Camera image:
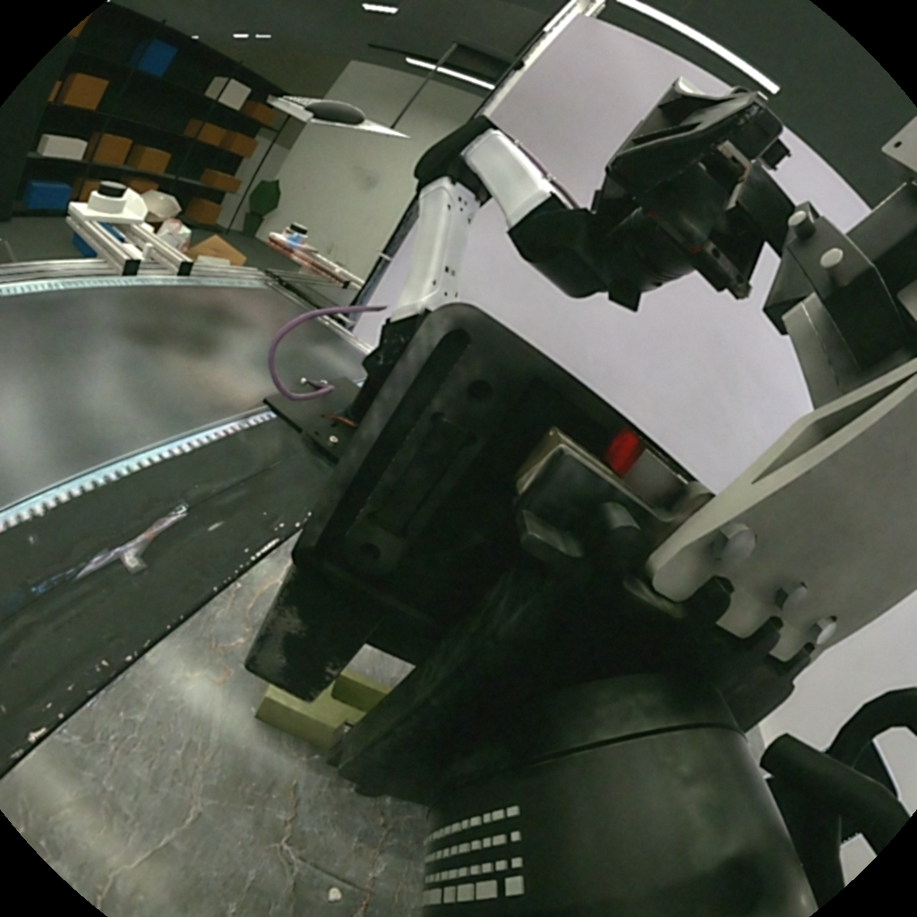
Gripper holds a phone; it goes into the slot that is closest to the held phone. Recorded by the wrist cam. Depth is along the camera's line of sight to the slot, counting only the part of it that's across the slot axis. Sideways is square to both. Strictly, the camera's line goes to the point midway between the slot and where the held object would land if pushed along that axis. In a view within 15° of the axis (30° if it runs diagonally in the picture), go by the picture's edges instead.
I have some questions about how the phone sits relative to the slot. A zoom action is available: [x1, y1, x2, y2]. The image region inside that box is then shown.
[160, 530, 470, 840]
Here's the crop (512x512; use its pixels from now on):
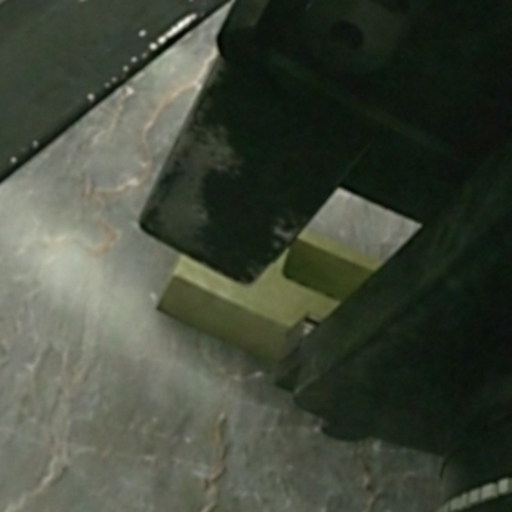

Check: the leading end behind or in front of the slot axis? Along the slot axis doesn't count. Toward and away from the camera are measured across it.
Behind

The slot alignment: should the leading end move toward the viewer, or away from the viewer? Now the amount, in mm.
Toward, 13 mm

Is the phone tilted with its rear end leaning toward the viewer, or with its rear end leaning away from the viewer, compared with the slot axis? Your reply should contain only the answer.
Toward

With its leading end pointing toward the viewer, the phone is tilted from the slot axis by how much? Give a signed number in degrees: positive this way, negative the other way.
-7

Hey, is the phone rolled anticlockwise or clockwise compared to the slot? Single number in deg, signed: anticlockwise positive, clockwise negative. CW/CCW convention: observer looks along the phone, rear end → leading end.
0
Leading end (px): (394, 198)
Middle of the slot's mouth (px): (400, 302)
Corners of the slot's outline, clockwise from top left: (293, 235), (505, 317), (503, 356), (279, 276)
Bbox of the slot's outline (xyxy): [279, 235, 505, 356]
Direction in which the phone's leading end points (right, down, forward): [-0.52, 0.68, 0.51]
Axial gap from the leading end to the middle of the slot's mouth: 21 mm
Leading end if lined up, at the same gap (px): (430, 279)
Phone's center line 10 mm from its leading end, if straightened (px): (408, 183)
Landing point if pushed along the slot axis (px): (368, 225)
